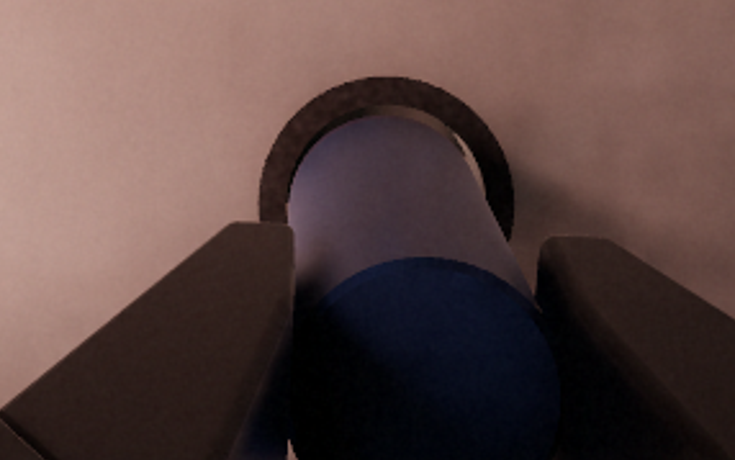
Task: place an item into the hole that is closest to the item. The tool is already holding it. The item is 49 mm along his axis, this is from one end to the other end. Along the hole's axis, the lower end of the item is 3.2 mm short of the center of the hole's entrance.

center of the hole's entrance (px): [386, 204]
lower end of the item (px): [383, 208]
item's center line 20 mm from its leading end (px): [397, 267]
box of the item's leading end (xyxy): [288, 114, 479, 301]
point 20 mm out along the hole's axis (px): [408, 238]
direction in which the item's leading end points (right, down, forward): [0.04, -0.07, 1.00]
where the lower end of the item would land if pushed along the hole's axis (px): [380, 203]
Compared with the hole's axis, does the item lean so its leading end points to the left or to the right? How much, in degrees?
2° right
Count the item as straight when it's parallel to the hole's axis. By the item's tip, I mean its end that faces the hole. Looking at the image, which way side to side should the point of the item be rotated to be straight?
Left
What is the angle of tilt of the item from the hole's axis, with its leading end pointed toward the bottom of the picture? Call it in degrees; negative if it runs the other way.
-5
